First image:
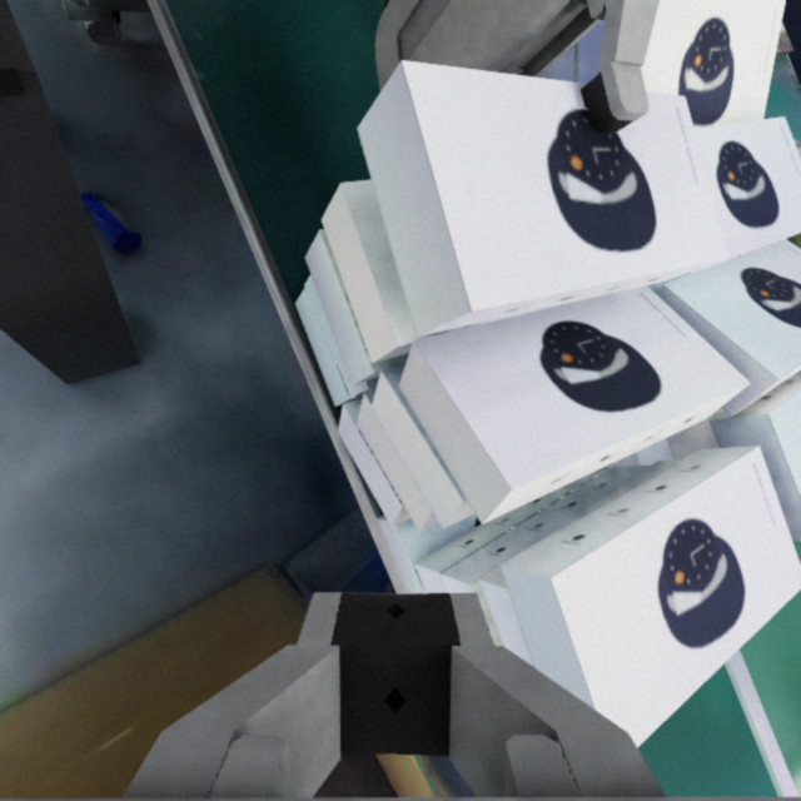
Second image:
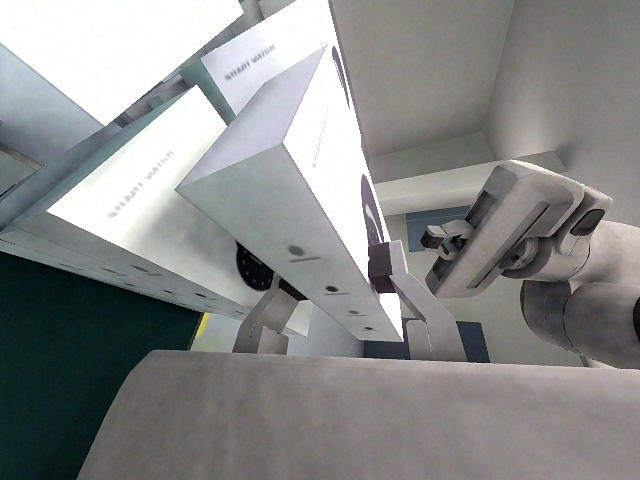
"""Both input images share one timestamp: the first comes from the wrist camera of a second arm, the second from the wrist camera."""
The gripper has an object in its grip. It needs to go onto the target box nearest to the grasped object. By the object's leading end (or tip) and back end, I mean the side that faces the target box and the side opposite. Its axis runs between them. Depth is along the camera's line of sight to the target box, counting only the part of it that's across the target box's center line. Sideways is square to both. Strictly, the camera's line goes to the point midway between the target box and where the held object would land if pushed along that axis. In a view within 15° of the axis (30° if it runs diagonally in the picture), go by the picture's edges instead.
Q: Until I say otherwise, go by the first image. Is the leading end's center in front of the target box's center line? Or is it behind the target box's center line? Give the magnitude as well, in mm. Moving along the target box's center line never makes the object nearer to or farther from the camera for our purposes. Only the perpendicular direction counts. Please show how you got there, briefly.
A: The first image: leading end at (537, 220), target box at (503, 239)
The second image: leading end at (323, 243), target box at (267, 246)
Let g be the gap along the axis, d the offset away from the first image's camera, and s the offset downward in the first image
s ≈ 2.4 mm
In the first image it looks 16.4 mm out along the axis: 0.71 g + 0.7 d = 16.4
In the second image it looks 34.6 mm out along the axis: 0.79 g - 0.59 d + 0.17 s = 34.6
Solving: g = 34.6 mm, d = -11.6 mm
Answer: 11.6 mm in front
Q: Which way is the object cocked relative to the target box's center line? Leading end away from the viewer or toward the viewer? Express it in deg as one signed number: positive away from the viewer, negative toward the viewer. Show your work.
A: Leading end at (537, 220)
30 mm back along its center line: (593, 186)
If it were straight, that would be at (589, 182)
The difference has a component of 2.0 px away from the viewer
At about 1.67 px/mm, that's 2.0 / 1.67 = 1.2 mm
Its back end leans asin(1.2 / 30) = 2° that way, so its leading end points toward the viewer
Answer: -2
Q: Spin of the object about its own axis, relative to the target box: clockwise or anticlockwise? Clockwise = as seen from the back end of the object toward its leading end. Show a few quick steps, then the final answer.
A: Across its leading end, its midline runs from (514, 134) to (561, 304)
Matched to the target box, that would run from (511, 134) to (563, 304)
So it's rolled about 2° clockwise
Answer: Clockwise
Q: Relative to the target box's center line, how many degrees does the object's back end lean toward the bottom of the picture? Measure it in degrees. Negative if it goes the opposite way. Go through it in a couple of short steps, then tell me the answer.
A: Leading end at (537, 220)
30 mm back along its center line: (593, 186)
If it were straight, that would be at (589, 182)
The difference has a component of 5.4 px toward the bottom of the picture
At about 2.57 px/mm, that's 5.4 / 2.57 = 2.1 mm
Its back end leans asin(2.1 / 30) = 4° that way, so its leading end points toward the top of the picture
Answer: 4
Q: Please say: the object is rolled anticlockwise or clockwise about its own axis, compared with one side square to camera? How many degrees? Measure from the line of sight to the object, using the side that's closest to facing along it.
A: 18° clockwise
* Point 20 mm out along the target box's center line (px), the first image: (528, 220)
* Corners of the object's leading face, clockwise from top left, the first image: (356, 128), (621, 139), (660, 282), (416, 337)
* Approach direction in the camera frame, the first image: [-0.41, 0.15, 0.90]
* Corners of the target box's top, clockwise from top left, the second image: (43, 210), (195, 83), (322, 255), (307, 337)
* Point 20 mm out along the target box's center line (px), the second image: (294, 244)
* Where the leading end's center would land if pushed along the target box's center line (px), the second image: (278, 247)
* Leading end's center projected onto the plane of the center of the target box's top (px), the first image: (492, 253)
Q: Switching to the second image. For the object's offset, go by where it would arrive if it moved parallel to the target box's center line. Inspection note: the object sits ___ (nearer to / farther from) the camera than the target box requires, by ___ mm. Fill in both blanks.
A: Farther from, 12.0 mm
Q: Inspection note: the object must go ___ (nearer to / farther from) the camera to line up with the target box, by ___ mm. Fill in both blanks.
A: Nearer to, 12.0 mm
